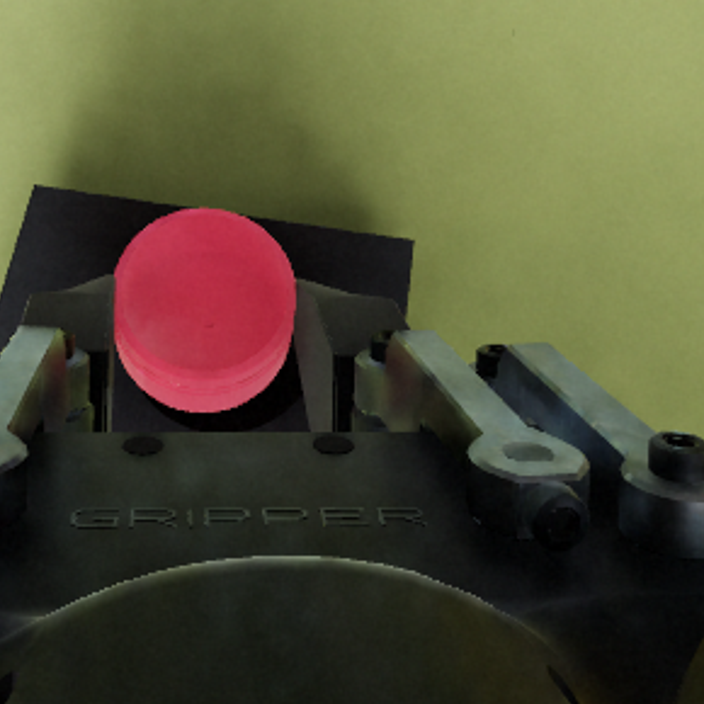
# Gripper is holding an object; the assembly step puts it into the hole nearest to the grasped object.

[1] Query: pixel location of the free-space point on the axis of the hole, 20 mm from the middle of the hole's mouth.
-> (218, 291)
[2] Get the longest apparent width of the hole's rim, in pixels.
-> 192
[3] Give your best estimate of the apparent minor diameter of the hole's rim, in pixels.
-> 181
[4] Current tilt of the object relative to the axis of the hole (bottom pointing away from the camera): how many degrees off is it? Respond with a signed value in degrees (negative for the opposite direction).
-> +1.2
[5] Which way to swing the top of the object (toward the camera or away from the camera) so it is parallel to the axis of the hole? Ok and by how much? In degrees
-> 1.2° away
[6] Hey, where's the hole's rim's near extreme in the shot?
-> (234, 433)
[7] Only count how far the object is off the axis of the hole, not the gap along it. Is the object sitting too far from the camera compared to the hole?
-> Yes
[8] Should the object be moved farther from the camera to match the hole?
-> No
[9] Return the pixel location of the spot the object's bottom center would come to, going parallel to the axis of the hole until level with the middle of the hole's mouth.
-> (203, 335)
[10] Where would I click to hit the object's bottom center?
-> (202, 331)
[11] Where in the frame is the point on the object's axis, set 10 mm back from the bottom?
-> (203, 308)
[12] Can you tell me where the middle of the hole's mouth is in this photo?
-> (223, 338)
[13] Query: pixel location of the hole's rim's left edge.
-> (127, 349)
